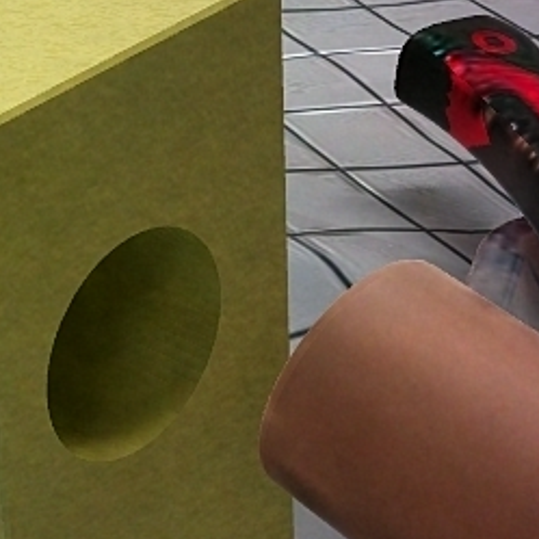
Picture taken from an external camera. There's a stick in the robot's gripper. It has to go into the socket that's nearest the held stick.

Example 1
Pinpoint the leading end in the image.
(344, 368)
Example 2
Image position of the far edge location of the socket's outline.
(202, 374)
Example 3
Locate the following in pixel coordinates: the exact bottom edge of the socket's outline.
(83, 459)
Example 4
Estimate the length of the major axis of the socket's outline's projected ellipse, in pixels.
251
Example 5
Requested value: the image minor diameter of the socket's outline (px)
150
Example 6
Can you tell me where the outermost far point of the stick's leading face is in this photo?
(392, 389)
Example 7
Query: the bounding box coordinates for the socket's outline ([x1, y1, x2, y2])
[46, 227, 221, 461]
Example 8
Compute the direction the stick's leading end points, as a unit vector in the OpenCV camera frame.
[-0.62, -0.51, 0.59]
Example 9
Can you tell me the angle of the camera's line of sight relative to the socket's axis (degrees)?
54
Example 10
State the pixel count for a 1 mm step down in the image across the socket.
8.7
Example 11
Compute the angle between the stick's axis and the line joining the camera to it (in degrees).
67
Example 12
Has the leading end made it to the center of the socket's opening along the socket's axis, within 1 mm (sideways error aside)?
no
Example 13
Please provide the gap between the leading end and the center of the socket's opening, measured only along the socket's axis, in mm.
29
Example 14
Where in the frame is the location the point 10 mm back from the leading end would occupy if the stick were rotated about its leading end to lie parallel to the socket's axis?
(425, 404)
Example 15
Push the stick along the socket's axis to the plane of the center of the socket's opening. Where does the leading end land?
(138, 276)
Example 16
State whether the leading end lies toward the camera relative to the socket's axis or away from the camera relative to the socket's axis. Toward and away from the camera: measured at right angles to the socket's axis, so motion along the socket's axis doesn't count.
toward
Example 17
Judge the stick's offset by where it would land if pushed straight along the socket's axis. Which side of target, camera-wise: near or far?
Near.
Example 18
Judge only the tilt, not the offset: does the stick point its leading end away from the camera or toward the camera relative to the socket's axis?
toward
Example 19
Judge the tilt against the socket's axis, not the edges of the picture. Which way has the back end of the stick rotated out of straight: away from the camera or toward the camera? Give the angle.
Away from the camera, 7°
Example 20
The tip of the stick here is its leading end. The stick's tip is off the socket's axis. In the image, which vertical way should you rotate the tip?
Down
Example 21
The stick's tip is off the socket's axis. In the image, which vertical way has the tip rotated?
Up
